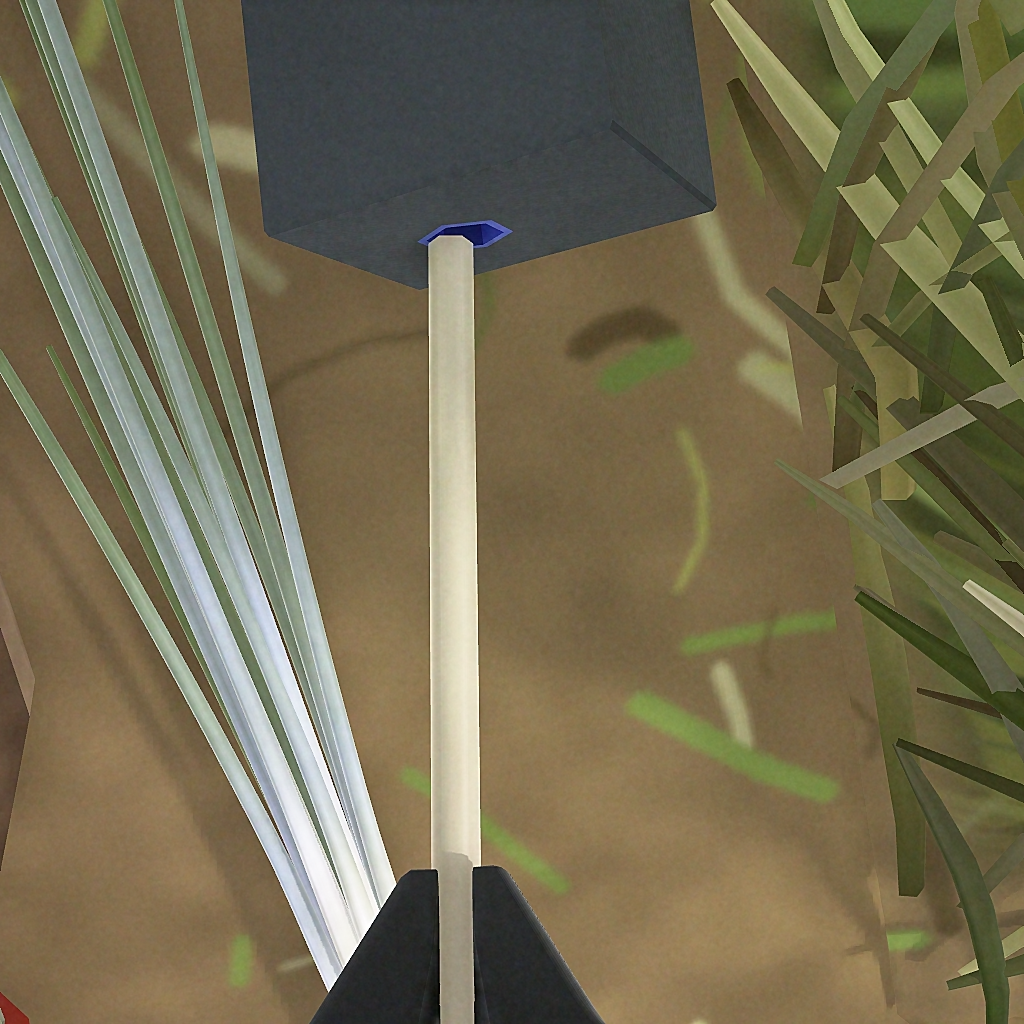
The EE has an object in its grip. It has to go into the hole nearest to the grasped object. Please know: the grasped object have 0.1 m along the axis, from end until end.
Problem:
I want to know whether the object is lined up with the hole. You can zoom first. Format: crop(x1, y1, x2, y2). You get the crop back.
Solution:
crop(220, 150, 580, 510)
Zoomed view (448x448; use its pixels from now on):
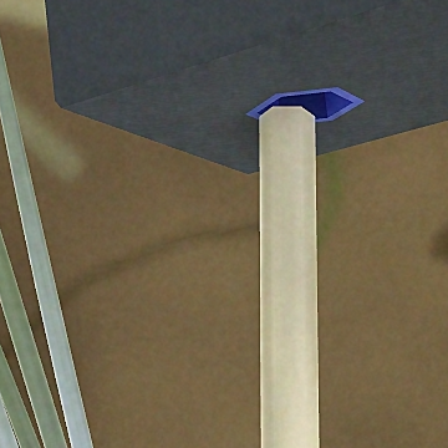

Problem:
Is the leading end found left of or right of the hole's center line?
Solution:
left

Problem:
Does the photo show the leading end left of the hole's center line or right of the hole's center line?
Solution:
left

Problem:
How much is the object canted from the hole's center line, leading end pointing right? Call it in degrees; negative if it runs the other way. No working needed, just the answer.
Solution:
6

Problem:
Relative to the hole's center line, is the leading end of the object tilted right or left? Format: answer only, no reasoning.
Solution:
right

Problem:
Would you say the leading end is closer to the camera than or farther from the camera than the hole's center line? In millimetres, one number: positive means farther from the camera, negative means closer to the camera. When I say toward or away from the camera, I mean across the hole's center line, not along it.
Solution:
0.1

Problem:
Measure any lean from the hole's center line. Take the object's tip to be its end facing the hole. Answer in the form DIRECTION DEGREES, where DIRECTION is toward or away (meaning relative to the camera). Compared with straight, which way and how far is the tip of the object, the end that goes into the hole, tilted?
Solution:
away 6

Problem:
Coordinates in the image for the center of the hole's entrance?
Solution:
(305, 107)

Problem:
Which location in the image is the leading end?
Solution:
(287, 116)

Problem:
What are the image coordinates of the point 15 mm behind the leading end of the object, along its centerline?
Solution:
(288, 283)

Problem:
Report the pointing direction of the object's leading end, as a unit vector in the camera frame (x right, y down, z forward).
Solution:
[-0.02, -0.98, 0.19]

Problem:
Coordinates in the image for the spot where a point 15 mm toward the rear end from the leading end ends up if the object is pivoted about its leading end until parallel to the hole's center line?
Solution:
(306, 286)

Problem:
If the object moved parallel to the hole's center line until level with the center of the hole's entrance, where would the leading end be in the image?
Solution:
(286, 109)
